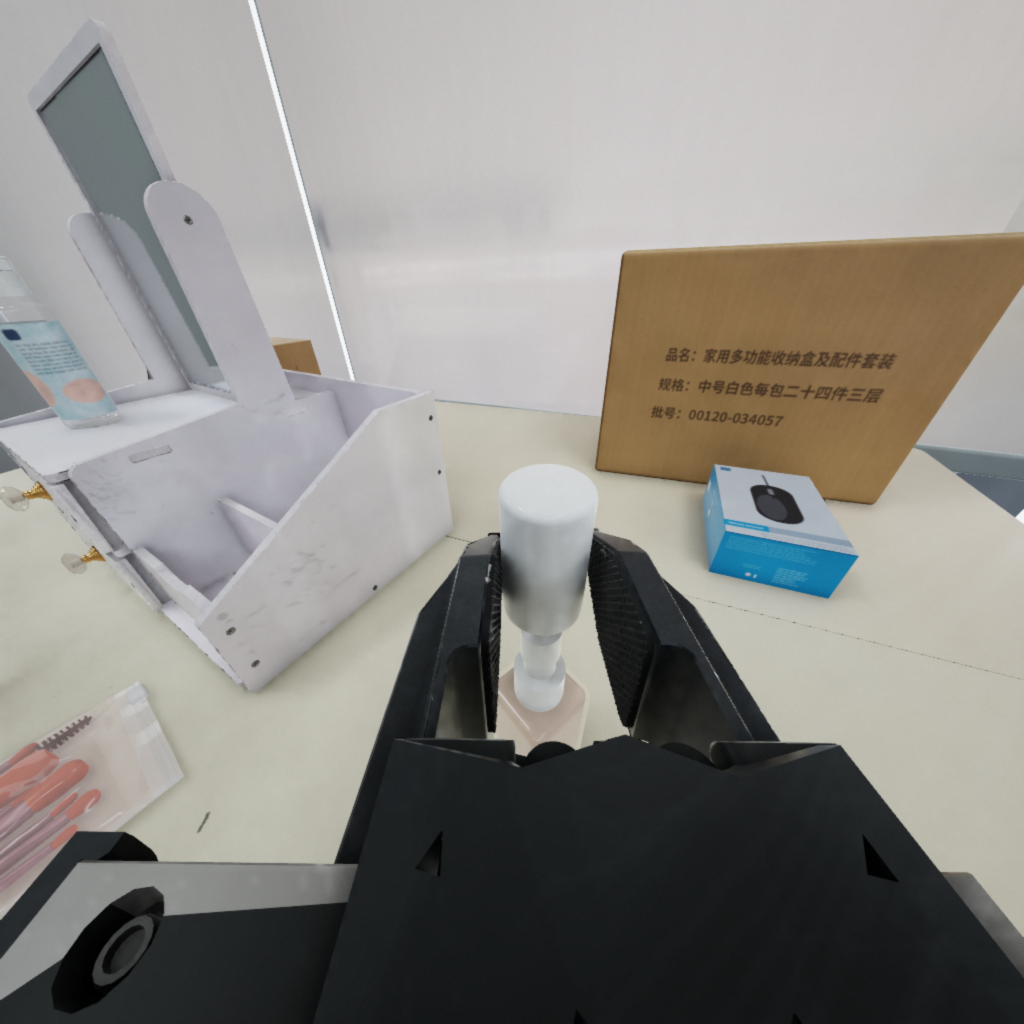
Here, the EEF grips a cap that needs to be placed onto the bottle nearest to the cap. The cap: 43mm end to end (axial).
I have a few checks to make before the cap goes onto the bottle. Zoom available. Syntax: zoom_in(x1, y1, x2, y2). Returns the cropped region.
zoom_in(360, 390, 670, 700)
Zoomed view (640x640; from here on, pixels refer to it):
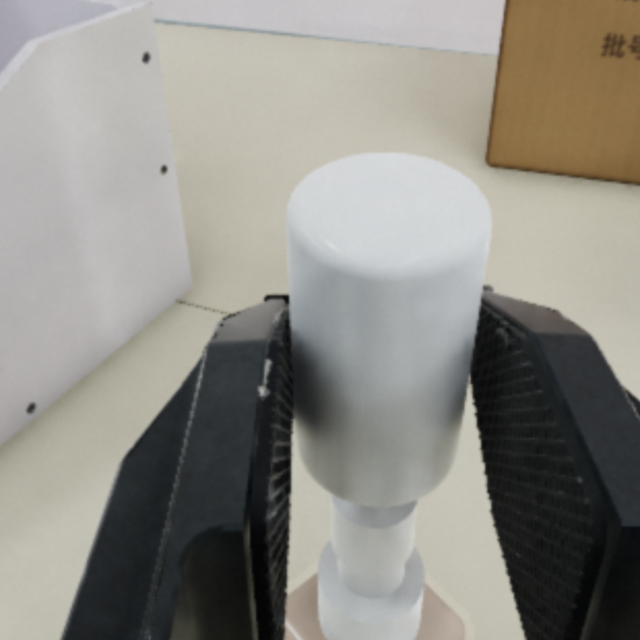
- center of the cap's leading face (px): (375, 435)
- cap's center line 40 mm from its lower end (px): (387, 216)
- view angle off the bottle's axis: 37.7°
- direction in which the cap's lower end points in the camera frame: [0.02, 0.78, 0.62]
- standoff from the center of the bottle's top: 15.8 mm
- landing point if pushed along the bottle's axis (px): (373, 502)
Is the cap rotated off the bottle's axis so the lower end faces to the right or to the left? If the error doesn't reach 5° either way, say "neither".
neither
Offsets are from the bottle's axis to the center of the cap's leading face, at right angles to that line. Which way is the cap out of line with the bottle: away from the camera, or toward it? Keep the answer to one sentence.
It is out of line toward the camera.
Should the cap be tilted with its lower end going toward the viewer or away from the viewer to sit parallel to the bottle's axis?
toward
